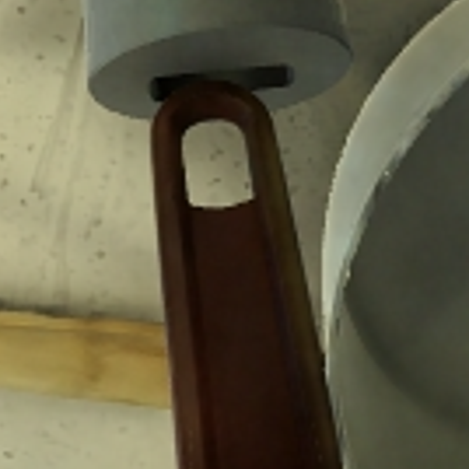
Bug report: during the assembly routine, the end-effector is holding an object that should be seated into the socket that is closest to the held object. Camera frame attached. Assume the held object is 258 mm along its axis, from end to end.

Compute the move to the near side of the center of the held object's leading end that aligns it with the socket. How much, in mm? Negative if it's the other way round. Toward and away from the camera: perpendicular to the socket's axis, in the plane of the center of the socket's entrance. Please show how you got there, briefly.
Leading end at (205, 86), socket at (221, 82)
Gap along the axis ≈ 1.4 mm
Pushed straight in, it lands at (204, 78)
Its miss has a component of 5.5 px to the near side
Scale that way ≈ 2.03 px/mm
Offset = 5.5 / 2.03 = 2.7 mm
Answer: -2.7
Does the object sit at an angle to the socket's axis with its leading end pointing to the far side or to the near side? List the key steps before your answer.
If it were straight, the object would be seen about 70° from end-on
It's seen about 56° from end-on
Its tail end leans 70 - 56 = 14° to the near side, so its leading end points to the far side
Answer: Far side
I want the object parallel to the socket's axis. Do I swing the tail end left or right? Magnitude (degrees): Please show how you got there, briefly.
Leading end at (205, 86)
50 mm back along its center line: (245, 396)
If it were straight, that would be at (240, 402)
The difference has a component of 6.3 px right
At about 7.16 px/mm, that's 6.3 / 7.16 = 0.9 mm
Its tail end leans asin(0.9 / 50) = 1° that way, so its leading end points left
Answer: 1° left
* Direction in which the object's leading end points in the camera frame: [-0.12, -0.83, 0.55]
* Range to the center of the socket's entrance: 12.4 cm
